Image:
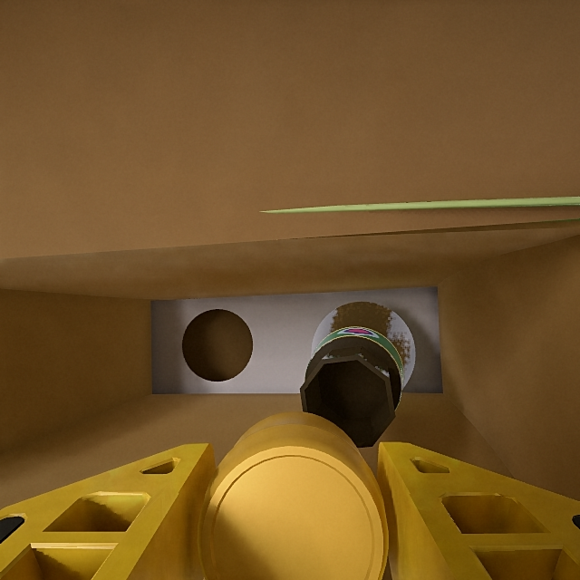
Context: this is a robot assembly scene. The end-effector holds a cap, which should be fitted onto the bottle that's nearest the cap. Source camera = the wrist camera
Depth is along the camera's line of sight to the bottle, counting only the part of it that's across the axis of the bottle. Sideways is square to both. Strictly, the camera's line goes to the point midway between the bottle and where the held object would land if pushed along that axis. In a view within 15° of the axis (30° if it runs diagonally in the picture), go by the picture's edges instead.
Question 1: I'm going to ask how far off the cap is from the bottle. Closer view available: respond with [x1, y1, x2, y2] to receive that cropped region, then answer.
[130, 240, 470, 580]
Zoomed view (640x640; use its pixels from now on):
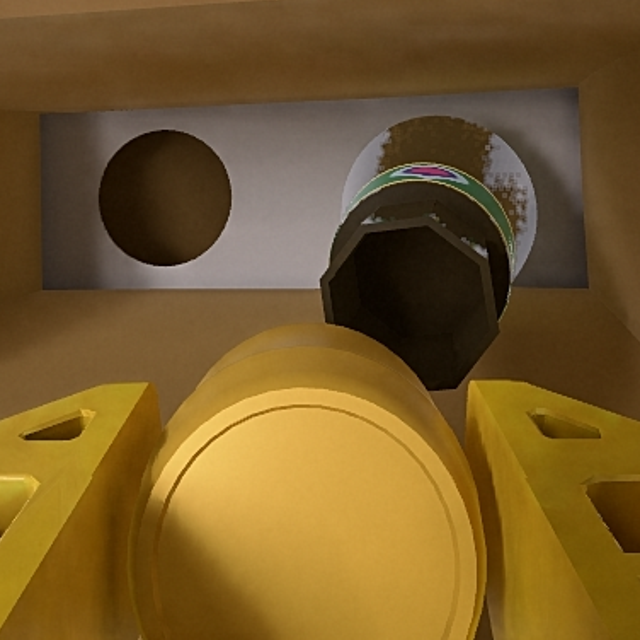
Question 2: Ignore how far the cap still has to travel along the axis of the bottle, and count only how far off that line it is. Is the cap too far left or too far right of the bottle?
left
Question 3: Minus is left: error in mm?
-4 mm
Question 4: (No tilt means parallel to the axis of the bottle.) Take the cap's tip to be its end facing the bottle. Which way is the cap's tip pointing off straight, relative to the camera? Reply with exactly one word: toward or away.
away
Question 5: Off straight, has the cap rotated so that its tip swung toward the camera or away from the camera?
Away from the camera
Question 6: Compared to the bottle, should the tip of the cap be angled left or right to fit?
Right.
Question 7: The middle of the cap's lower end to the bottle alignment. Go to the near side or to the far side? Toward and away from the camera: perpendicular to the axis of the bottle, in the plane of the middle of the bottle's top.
near side
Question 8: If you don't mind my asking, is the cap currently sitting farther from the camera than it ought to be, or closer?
farther
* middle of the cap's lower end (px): [311, 459]
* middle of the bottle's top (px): [407, 305]
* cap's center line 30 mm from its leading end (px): [306, 549]
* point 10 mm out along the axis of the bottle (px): [402, 319]
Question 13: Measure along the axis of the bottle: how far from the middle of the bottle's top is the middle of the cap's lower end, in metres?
Unclear from nearly end-on: roughly 0.017 to 0.032 m. A look from the side would settle it.
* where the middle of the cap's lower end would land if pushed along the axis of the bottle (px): [340, 396]
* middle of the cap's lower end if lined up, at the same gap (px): [393, 347]
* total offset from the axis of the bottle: 0.018 m
